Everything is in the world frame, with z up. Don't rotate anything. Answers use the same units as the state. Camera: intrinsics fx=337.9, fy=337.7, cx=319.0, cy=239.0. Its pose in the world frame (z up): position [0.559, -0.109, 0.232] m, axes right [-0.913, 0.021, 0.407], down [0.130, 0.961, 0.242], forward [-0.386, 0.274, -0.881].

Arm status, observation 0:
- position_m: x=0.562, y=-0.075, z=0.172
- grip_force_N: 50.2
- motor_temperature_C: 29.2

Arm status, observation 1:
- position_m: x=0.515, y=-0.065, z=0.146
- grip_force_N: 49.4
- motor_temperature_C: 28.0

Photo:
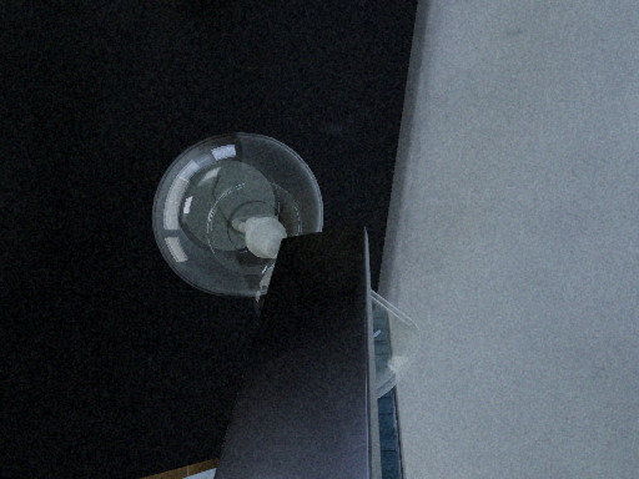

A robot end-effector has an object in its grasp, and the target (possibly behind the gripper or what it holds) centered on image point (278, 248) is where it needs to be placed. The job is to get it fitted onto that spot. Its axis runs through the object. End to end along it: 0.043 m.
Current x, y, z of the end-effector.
x=0.515, y=-0.065, z=0.146
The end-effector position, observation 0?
x=0.562, y=-0.075, z=0.172
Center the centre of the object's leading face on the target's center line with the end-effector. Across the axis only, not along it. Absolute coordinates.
x=0.514, y=-0.070, z=0.146
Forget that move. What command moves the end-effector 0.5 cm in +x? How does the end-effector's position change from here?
x=0.005, y=0.000, z=0.000
